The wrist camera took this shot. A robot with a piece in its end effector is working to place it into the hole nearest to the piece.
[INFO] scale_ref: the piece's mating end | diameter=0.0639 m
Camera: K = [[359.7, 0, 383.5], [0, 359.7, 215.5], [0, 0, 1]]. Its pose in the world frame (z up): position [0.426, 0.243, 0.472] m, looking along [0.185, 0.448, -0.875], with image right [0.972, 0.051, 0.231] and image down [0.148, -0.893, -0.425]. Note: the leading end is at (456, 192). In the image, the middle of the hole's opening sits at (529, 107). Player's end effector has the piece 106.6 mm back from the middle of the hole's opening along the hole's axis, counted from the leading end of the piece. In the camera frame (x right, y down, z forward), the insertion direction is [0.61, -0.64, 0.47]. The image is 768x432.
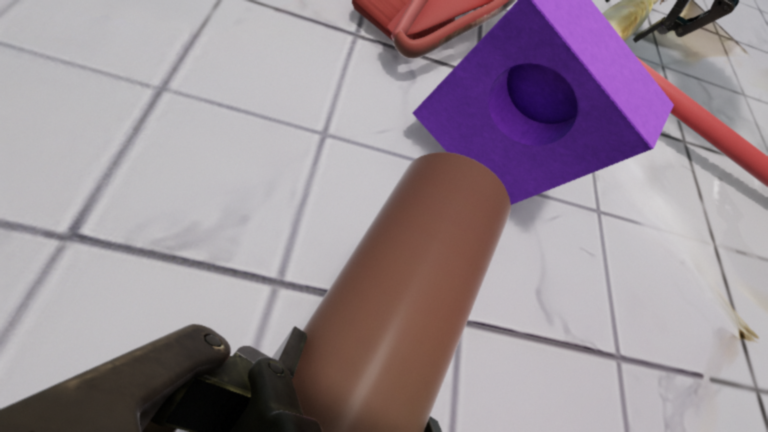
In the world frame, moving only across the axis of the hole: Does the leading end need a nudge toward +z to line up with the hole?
no
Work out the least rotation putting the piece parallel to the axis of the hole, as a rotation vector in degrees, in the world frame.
[0, 0, -10]
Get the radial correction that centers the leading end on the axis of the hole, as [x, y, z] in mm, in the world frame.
[0.8, -0.6, -4.5]
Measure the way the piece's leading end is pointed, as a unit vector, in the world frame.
[0.43, 0.90, -0.01]
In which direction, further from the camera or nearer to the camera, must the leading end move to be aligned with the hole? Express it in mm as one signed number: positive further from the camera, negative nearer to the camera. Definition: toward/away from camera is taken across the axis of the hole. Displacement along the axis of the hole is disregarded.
5
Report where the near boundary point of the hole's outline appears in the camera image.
(558, 72)
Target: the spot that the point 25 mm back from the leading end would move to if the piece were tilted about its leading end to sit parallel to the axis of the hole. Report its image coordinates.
(433, 219)
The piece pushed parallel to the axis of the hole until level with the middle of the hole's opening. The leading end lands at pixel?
(532, 102)
